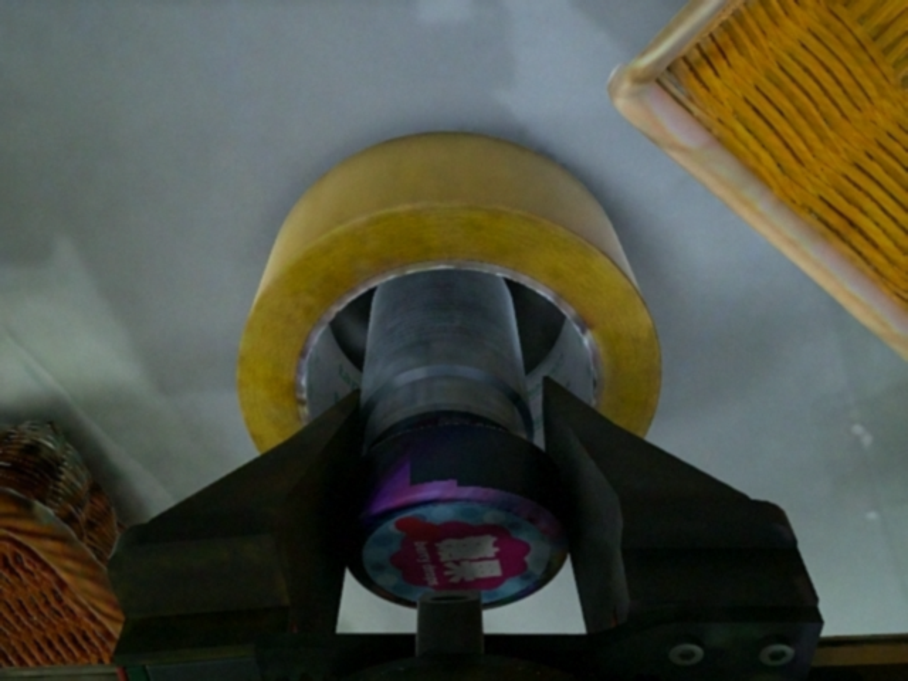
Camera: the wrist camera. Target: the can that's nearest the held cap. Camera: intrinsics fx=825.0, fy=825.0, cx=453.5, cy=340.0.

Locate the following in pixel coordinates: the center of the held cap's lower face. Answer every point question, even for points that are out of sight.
[454, 493]
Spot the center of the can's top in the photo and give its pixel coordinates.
[445, 477]
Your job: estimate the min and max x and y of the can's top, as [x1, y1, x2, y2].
[361, 410, 531, 537]
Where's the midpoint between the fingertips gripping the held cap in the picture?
[452, 392]
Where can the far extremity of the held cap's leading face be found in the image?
[455, 552]
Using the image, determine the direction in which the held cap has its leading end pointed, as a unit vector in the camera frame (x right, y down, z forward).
[-0.02, -0.69, 0.73]
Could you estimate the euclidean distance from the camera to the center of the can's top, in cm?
19.6 cm
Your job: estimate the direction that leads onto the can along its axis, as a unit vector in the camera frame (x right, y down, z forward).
[-0.02, -0.54, 0.84]
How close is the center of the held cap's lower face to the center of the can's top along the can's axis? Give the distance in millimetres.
5.4 mm
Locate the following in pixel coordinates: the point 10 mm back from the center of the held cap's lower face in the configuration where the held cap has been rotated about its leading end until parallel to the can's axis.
[455, 525]
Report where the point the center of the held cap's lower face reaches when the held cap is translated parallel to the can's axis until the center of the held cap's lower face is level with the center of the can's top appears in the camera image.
[453, 477]
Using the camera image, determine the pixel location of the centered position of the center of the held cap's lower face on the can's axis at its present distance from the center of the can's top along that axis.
[446, 493]
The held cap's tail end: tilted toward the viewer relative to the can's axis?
No
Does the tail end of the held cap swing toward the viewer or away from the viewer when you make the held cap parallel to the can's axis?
Toward
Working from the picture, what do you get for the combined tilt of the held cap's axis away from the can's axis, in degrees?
10
